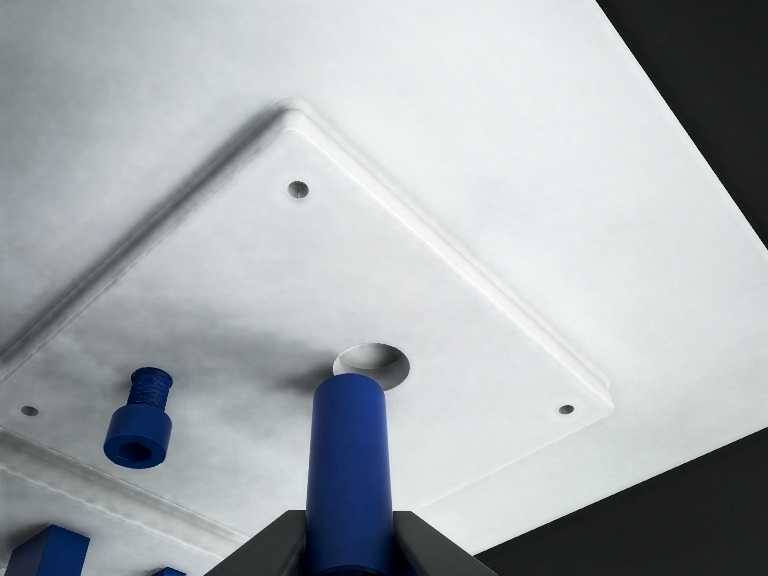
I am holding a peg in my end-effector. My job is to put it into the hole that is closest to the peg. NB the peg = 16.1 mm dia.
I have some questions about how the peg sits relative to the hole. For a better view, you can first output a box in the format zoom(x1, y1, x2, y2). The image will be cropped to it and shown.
zoom(150, 236, 490, 576)
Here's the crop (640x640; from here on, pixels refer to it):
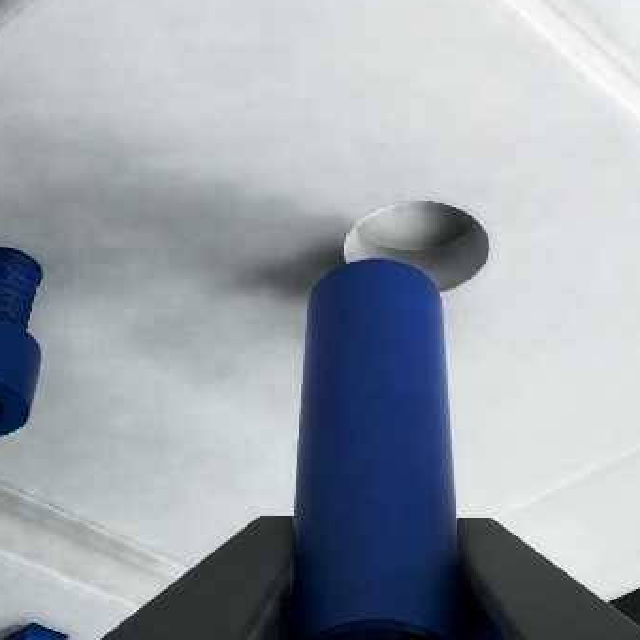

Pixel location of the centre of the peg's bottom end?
(375, 308)

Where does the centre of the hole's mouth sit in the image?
(416, 251)

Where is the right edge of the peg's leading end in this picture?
(443, 306)

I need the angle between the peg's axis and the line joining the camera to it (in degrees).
41

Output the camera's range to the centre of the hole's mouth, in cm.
16.4 cm

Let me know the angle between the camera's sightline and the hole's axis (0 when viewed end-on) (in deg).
50

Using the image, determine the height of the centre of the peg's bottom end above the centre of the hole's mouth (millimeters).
6.5

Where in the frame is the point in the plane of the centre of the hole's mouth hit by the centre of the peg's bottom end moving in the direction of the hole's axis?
(374, 266)

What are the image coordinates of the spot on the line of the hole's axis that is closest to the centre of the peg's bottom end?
(418, 293)

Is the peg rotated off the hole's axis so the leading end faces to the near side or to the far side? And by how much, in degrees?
11° to the far side
